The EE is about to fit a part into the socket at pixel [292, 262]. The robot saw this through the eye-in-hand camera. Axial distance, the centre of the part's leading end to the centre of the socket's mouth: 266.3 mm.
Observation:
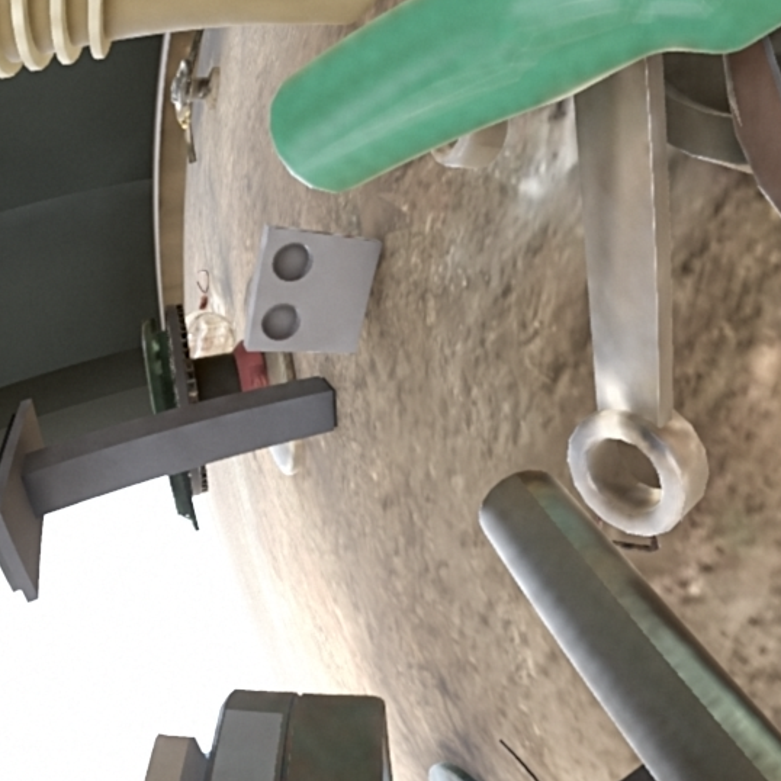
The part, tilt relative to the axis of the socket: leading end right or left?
Right

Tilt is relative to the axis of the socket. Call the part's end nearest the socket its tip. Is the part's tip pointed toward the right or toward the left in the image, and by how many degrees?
Toward the right, 10°

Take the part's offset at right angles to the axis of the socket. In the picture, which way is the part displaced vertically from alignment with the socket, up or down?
Down
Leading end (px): [520, 504]
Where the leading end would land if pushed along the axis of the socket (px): [287, 286]
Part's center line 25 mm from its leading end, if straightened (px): [574, 553]
